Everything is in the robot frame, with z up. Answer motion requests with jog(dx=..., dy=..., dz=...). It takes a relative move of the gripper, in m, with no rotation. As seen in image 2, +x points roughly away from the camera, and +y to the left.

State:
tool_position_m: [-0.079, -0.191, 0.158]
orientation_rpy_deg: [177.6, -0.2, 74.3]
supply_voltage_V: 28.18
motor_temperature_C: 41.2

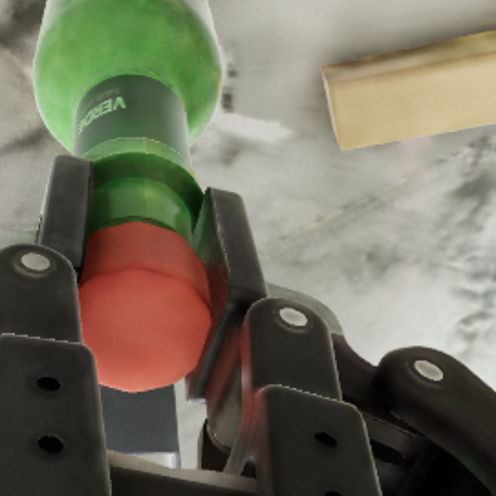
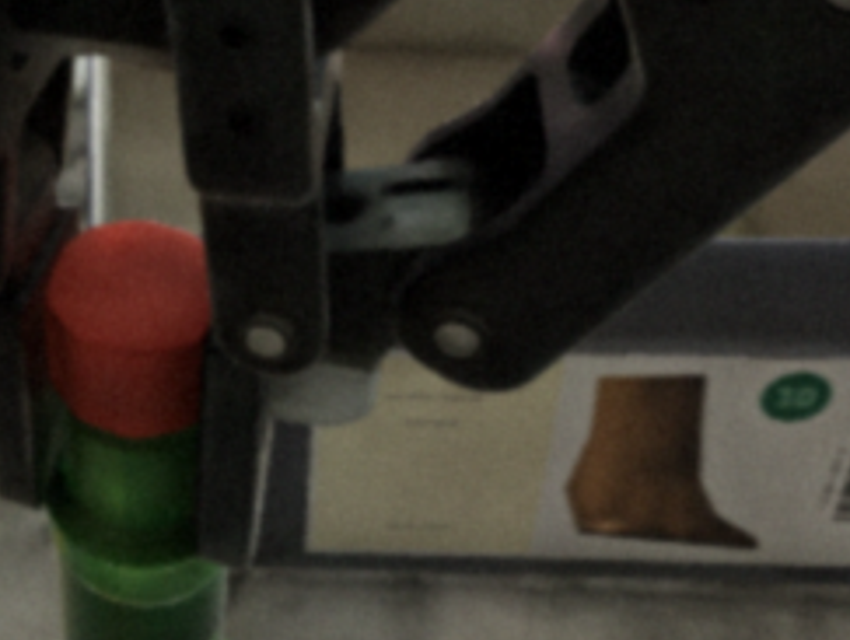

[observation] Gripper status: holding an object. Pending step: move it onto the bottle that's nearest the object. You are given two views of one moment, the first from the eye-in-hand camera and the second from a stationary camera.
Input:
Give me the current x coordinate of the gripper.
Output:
-0.079 m
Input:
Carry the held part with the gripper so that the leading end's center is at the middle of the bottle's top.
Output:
jog(dx=0.000, dy=0.000, dz=-0.004)
